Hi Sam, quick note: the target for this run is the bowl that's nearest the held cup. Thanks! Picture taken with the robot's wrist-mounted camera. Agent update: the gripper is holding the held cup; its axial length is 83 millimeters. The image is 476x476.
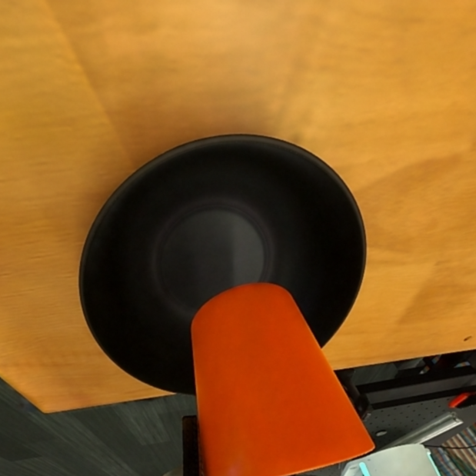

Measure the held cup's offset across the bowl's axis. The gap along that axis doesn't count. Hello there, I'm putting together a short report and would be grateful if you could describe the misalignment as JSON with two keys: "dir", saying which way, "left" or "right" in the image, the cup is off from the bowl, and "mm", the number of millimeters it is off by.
{"dir": "right", "mm": 8}
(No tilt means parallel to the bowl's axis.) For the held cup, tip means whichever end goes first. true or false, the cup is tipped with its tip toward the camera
true
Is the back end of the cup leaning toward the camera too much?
No
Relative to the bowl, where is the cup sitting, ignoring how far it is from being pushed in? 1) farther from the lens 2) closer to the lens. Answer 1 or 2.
2
